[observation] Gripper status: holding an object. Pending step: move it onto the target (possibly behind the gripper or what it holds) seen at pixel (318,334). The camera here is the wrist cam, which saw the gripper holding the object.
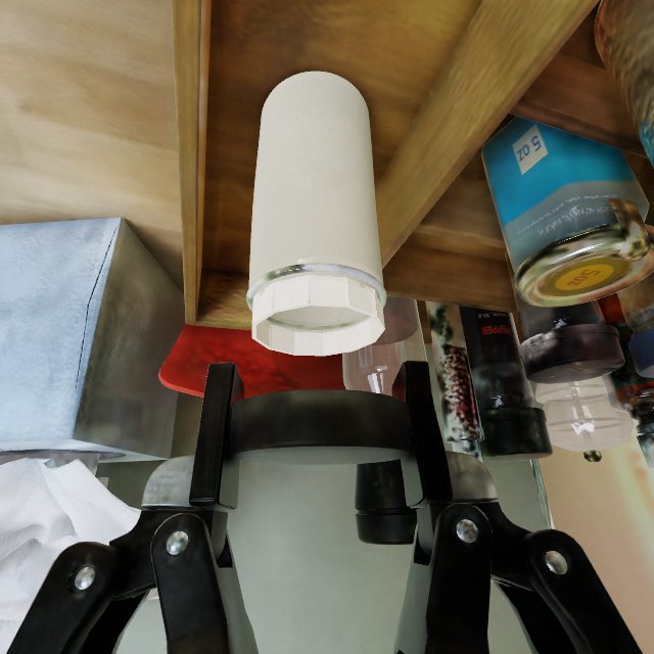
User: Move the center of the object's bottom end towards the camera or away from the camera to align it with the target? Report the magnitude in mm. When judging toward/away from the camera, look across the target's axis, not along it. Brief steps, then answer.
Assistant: Leading end at [320, 410], target at [318, 334]
Gap along the axis ≈ 27.0 mm
Pushed straight on, it lands at [318, 326]
Its miss has a component of 7.8 px towards the camera
Scale that way ≈ 1.21 px/mm
Offset = 7.8 / 1.21 = 6.4 mm
Answer: away, 6.4 mm

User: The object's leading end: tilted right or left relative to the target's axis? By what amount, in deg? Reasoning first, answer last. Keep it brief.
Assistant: Leading end at [320, 410]
10 mm back along its center line: [321, 445]
If it were straight, that would be at [321, 445]
The difference has a component of 0.5 px left
At about 3.54 px/mm, that's 0.5 / 3.54 = 0.1 mm
Its tail end leans asin(0.1 / 10) = 1° that way, so its leading end points right
Answer: right, 1 degree

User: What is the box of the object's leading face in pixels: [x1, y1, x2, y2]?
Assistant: [231, 387, 408, 425]

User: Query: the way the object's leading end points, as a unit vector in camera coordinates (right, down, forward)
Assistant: [-0.02, -0.91, 0.41]

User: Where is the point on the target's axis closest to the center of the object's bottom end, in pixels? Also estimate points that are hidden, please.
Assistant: [320, 414]
